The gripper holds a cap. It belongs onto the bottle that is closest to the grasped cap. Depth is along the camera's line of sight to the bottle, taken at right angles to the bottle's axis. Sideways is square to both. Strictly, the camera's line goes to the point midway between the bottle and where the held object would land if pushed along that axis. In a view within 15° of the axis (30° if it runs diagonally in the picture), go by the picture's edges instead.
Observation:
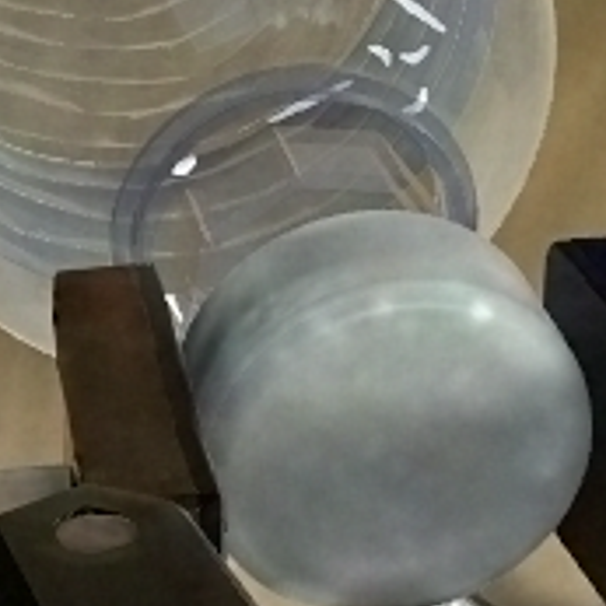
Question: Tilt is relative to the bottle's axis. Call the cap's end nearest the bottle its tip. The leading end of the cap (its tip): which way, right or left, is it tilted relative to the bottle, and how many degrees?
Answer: Right, 1.9°
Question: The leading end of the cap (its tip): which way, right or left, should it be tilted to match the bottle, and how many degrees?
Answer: Left, 1.9°
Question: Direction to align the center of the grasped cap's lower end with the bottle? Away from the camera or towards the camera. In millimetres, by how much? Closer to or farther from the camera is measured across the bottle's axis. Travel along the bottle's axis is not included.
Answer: away, 3 mm
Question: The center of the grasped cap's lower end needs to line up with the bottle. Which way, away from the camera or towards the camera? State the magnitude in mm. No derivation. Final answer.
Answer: away, 3 mm
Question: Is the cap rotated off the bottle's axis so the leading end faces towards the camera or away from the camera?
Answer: towards
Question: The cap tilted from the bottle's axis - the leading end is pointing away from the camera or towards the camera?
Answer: towards
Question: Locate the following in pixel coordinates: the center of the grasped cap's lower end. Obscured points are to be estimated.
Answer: [360, 377]
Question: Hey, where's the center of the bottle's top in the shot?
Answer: [324, 293]
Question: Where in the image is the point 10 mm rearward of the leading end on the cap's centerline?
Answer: [393, 462]
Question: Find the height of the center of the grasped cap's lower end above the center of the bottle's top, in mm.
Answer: 16 mm
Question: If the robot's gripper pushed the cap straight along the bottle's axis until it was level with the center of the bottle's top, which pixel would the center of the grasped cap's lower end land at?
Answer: [309, 266]
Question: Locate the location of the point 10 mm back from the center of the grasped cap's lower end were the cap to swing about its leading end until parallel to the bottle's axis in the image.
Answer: [396, 456]
